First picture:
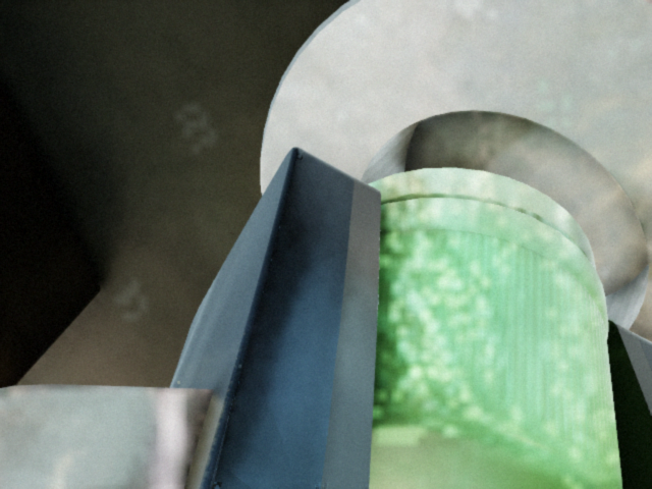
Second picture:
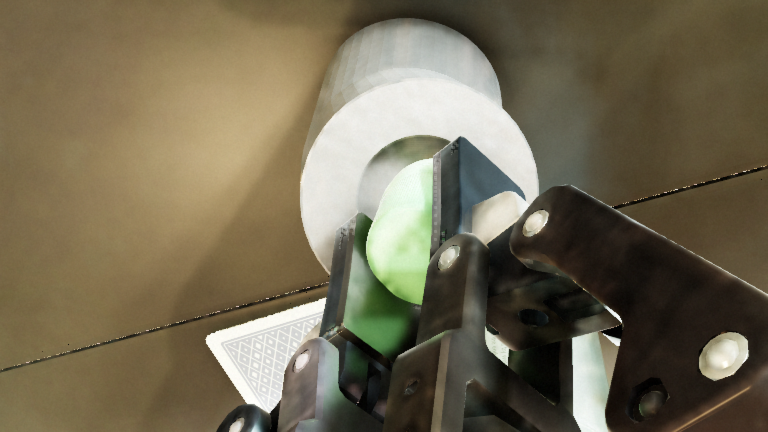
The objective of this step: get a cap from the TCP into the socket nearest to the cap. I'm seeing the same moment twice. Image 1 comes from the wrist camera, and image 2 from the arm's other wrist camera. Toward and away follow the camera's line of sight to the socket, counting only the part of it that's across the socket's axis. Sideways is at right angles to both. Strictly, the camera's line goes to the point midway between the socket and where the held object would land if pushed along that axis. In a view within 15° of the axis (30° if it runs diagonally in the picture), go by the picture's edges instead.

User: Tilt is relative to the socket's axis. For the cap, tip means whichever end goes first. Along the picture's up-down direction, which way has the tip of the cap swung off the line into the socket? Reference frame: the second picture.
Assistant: Upward
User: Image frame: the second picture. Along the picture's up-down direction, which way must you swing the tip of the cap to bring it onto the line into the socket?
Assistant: Downward
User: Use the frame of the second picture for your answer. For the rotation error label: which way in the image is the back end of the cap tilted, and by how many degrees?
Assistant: Left, 16°
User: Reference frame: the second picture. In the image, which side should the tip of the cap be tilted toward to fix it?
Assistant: Left
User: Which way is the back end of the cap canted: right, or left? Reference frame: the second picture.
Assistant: It's canted left.
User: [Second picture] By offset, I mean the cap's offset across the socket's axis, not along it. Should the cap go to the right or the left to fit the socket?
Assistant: It should go to the left.
